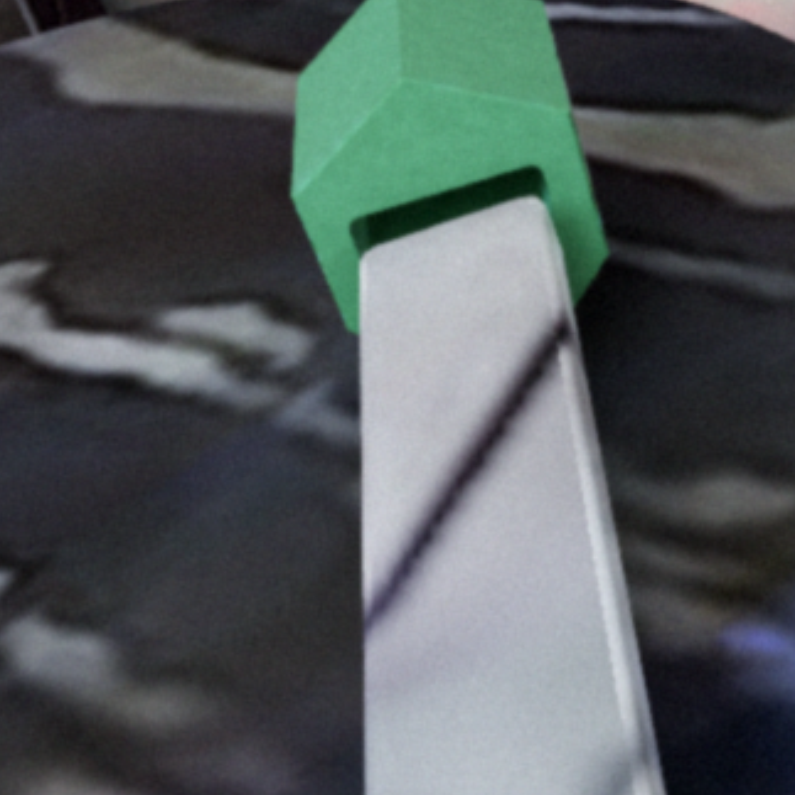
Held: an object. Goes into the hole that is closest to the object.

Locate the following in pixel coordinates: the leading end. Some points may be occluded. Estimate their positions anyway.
[459, 247]
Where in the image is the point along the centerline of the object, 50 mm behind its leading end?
[475, 411]
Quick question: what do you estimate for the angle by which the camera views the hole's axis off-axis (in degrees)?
29 degrees
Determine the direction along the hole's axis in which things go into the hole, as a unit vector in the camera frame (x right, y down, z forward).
[-0.07, -0.67, 0.74]
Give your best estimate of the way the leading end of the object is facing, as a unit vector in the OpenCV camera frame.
[-0.07, -0.69, 0.72]
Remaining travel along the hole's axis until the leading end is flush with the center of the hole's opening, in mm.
2.8 mm
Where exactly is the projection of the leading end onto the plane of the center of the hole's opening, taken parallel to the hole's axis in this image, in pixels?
[458, 239]
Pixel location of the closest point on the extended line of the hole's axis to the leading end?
[454, 235]
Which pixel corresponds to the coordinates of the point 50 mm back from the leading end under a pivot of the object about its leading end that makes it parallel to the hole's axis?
[476, 404]
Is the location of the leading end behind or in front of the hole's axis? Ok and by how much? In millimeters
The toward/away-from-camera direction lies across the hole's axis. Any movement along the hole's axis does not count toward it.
Behind, 2.7 mm
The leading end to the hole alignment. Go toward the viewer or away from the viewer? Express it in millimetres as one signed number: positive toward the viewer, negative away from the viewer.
2.7
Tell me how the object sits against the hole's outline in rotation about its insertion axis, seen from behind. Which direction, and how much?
Counterclockwise, 2 degrees
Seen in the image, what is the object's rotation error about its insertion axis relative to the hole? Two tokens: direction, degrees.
anticlockwise 2
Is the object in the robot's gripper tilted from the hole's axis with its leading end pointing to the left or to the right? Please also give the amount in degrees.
0 degrees
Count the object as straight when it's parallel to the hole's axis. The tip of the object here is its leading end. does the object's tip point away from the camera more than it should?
no
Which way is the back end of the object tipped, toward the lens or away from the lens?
Away from the lens
